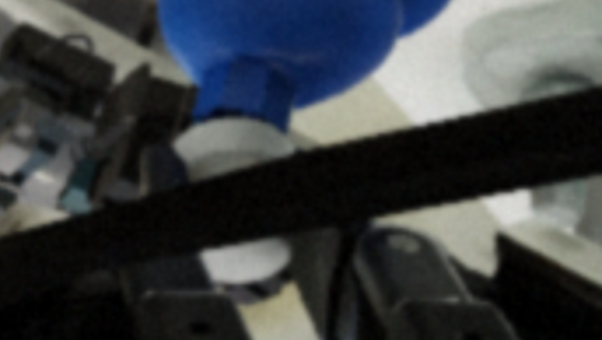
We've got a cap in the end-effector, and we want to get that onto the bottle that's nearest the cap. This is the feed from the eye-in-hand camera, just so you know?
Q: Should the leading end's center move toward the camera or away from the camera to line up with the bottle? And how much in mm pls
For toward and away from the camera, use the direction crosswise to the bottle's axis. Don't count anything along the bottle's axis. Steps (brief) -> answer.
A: Leading end at (230, 156), bottle at (238, 133)
Gap along the axis ≈ 4.3 mm
Pushed straight on, it lands at (235, 138)
Its miss has a component of 5.4 px away from the camera
Scale that way ≈ 2.32 px/mm
Offset = 5.4 / 2.32 = 2.3 mm
Final answer: 2.3 mm toward
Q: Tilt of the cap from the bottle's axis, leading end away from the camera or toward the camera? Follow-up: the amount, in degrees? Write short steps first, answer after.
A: If it were straight, the cap would be seen about 64° from end-on
It's seen about 53° from end-on
Its rear end leans 64 - 53 = 11° toward the camera, so its leading end points away from the camera
Final answer: 11 deg away
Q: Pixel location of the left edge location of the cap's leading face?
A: (168, 154)
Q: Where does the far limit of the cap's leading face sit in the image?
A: (225, 192)
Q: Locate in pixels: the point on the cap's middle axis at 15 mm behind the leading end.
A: (237, 219)
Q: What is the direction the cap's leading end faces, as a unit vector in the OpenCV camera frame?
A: [0.03, -0.75, 0.66]
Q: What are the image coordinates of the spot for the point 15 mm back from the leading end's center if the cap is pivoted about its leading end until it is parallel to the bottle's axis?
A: (214, 224)
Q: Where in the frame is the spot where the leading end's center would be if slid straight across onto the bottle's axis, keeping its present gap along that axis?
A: (233, 151)
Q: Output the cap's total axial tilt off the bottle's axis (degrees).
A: 19
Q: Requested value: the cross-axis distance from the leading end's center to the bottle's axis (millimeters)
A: 2.3
